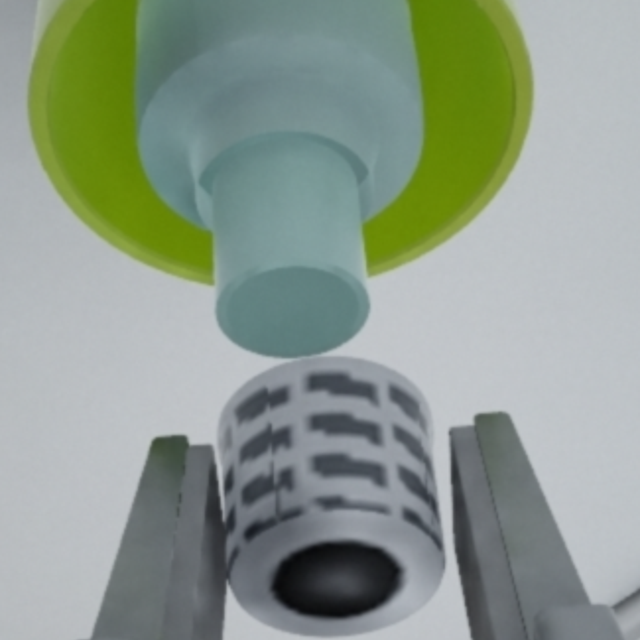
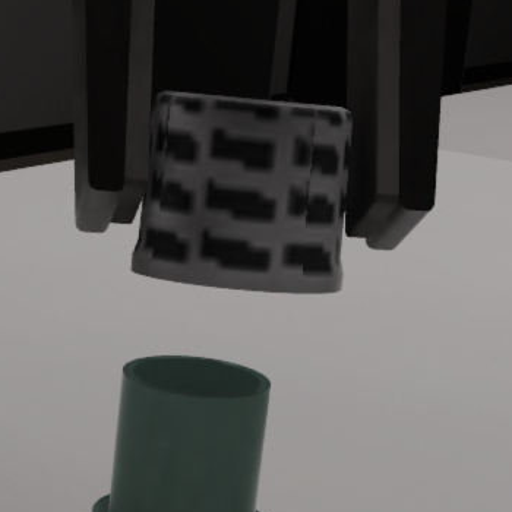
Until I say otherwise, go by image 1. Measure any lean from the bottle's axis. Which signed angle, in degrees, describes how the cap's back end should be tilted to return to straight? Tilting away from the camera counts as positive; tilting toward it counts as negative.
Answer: +7°
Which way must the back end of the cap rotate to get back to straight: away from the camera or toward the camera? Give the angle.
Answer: Away from the camera, 7°
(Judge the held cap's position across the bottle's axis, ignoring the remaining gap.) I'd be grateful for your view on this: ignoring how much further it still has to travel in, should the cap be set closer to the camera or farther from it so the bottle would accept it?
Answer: closer
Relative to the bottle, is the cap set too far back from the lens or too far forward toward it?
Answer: Too far back from the lens, 6.2 mm.
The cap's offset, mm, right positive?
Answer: 3.1 mm
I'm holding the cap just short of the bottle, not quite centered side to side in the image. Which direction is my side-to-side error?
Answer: Rightward.
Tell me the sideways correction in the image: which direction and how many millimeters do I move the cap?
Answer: Left, 3.1 mm
